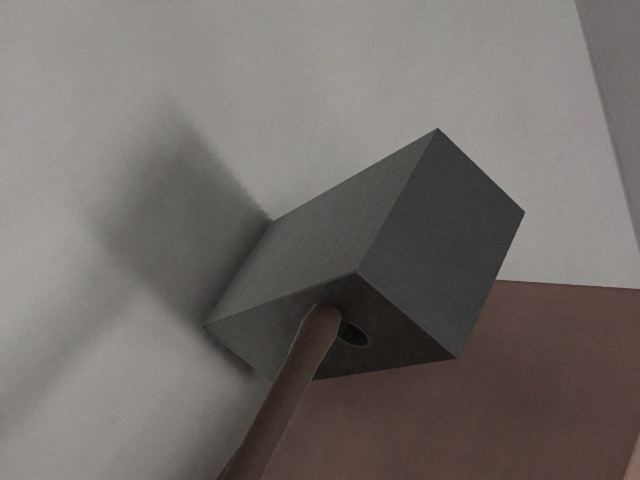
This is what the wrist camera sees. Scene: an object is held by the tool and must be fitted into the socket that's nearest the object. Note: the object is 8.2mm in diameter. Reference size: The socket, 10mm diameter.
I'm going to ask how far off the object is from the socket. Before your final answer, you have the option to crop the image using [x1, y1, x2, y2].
[190, 210, 400, 420]
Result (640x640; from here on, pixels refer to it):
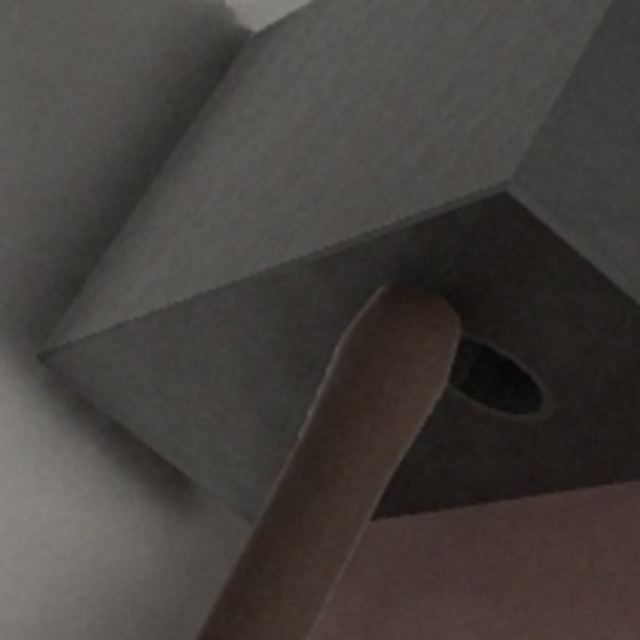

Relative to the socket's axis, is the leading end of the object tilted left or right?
Left

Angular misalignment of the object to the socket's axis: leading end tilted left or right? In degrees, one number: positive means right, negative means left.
-2

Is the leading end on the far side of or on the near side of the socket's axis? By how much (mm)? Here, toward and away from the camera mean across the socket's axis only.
Near side, 7 mm

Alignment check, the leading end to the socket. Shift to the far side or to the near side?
Far side

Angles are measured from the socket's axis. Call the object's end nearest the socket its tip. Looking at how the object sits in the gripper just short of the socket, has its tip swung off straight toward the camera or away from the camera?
Its tip has swung 10° away from the camera.

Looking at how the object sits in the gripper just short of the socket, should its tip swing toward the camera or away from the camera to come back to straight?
Its tip should swing 10° toward the camera.

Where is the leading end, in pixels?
(418, 313)

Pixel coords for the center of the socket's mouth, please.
(483, 375)

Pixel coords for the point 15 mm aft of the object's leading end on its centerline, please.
(336, 473)

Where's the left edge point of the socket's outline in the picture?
(425, 342)

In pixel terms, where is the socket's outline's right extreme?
(541, 408)

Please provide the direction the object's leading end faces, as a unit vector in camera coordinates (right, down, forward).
[0.39, -0.68, 0.63]

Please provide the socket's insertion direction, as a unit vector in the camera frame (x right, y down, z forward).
[0.46, -0.74, 0.49]

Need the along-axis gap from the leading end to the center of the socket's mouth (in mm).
1 mm

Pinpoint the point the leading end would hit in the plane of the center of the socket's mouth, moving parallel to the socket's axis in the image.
(427, 297)
